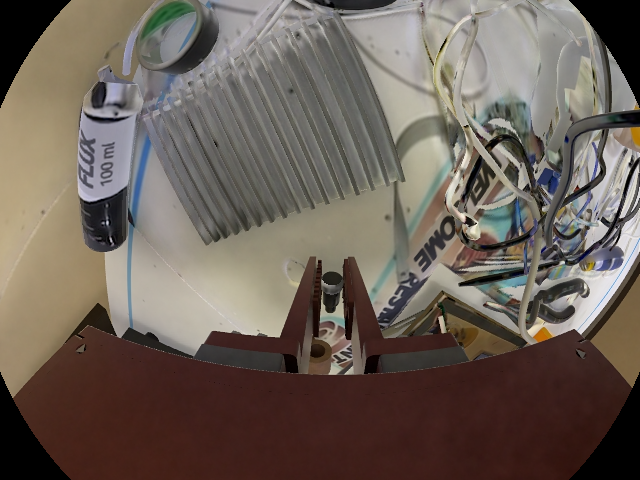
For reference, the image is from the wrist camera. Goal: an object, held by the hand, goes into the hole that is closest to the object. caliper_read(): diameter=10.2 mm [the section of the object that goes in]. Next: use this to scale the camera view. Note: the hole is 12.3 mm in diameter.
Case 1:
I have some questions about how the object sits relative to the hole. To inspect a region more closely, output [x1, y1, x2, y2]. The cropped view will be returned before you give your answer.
[270, 280, 400, 410]
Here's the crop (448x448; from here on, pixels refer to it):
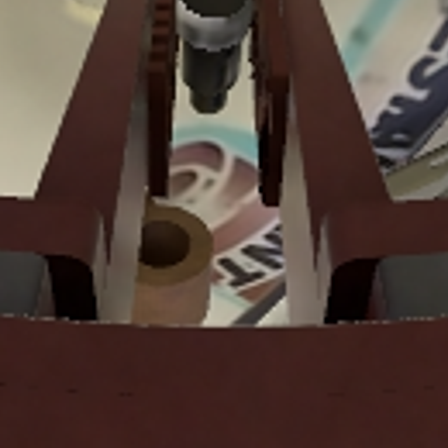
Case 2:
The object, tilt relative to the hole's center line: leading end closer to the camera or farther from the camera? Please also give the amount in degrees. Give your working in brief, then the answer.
If it were straight, the object would be seen about 47° from end-on
It's seen about 37° from end-on
Its back end leans 47 - 37 = 10° closer to the camera, so its leading end points farther from the camera
So: 10° farther
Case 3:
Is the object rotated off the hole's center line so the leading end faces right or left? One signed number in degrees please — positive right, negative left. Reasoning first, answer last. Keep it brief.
Leading end at (208, 100)
20 mm back along its center line: (212, 26)
If it were straight, that would be at (212, 12)
The difference has a component of 0.4 px left
At about 6.07 px/mm, that's 0.4 / 6.07 = 0.1 mm
Its back end leans asin(0.1 / 20) = 0° that way
So: 0
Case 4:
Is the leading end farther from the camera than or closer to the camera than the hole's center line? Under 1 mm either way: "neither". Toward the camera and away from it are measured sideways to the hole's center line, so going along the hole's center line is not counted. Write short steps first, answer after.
Leading end at (208, 100), hole at (160, 243)
Gap along the axis ≈ 34.1 mm
Pushed straight in, it lands at (202, 216)
Its miss has a component of 27.9 px farther from the camera
Scale that way ≈ 3.76 px/mm
Offset = 27.9 / 3.76 = 7.4 mm
So: Farther
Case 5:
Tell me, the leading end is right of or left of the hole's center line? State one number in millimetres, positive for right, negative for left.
8.3
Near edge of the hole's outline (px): (159, 268)
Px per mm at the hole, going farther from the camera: 3.9
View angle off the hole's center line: 37°
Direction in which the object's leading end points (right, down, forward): [0.00, 0.80, 0.60]
